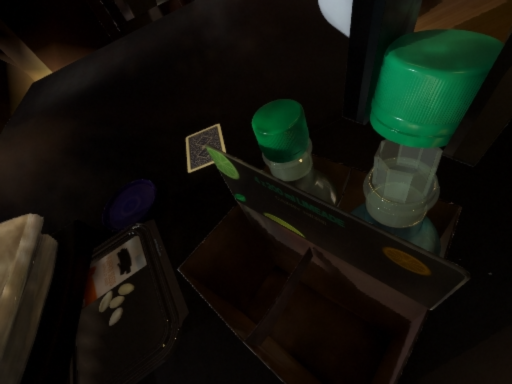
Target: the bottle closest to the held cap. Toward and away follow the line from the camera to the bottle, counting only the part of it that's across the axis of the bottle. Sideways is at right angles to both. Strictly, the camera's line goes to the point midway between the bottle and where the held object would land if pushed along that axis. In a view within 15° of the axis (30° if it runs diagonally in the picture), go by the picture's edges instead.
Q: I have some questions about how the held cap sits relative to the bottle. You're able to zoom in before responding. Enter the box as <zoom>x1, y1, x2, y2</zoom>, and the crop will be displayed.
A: <zoom>292, 0, 512, 220</zoom>
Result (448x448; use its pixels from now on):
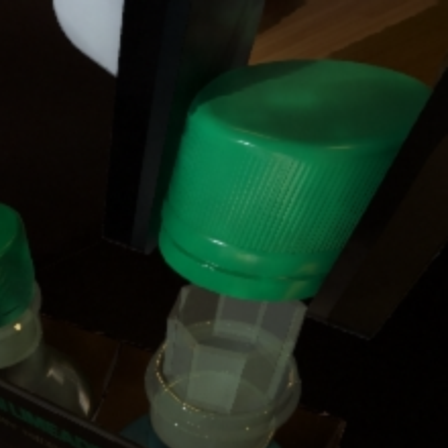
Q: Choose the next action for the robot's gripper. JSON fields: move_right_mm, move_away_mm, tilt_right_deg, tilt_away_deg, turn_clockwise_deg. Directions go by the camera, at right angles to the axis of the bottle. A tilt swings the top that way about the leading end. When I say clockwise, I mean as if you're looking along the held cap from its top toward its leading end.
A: {"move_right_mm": 0.0, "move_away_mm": 1.9, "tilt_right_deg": -7, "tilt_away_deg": -8, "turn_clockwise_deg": 0}
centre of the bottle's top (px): (234, 313)
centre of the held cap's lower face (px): (250, 245)
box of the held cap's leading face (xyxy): [158, 199, 353, 302]
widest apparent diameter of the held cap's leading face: 198 px
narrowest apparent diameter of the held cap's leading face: 100 px
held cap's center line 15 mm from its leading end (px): (294, 138)
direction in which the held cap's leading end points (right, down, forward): [0.14, 0.64, 0.76]
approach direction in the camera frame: [0.30, 0.57, 0.77]
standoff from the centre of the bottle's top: 16 mm
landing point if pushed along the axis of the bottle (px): (232, 321)
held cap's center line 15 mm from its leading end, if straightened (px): (274, 146)
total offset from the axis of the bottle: 2 mm
